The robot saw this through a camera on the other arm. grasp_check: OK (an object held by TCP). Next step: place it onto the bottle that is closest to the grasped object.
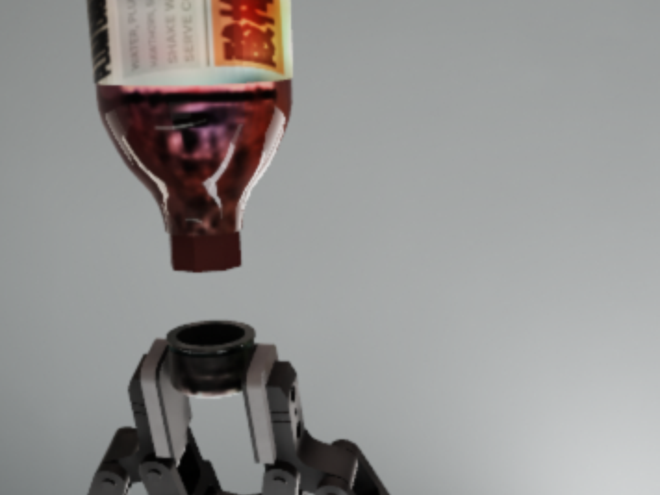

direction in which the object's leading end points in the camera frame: [0.00, -0.94, -0.34]
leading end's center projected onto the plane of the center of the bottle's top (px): (206, 265)
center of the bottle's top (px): (206, 265)
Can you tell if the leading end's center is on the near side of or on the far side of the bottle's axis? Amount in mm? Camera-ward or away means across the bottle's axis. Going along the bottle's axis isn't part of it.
Hard to tell from this view: probably between 6.0 mm to the near side and 7.0 mm to the far side. A closer look or another angle would help.
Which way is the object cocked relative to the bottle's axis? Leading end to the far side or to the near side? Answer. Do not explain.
near side
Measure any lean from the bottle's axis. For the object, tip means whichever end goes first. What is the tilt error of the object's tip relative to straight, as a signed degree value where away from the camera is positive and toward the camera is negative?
-5°
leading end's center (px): (210, 334)
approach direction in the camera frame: [-0.01, -0.97, -0.26]
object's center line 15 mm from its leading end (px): (213, 375)
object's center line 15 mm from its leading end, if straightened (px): (213, 377)
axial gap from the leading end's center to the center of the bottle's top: 23.5 mm
